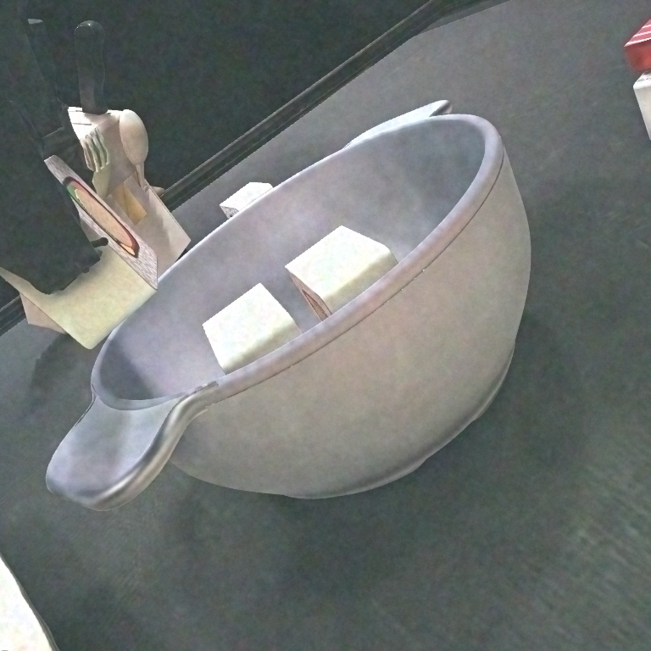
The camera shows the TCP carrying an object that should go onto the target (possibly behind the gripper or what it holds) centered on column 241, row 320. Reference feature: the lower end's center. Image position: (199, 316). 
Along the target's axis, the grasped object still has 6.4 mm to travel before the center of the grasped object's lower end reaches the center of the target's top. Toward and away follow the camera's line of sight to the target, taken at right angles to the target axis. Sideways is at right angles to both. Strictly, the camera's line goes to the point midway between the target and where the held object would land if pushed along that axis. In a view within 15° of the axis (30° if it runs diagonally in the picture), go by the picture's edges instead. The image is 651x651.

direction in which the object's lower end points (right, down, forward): [0.61, 0.67, 0.42]
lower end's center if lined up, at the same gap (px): (228, 301)
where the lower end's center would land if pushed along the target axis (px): (213, 334)

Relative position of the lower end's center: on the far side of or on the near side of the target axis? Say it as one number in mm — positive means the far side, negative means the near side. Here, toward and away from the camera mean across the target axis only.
5

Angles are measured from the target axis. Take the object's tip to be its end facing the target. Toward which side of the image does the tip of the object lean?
Right
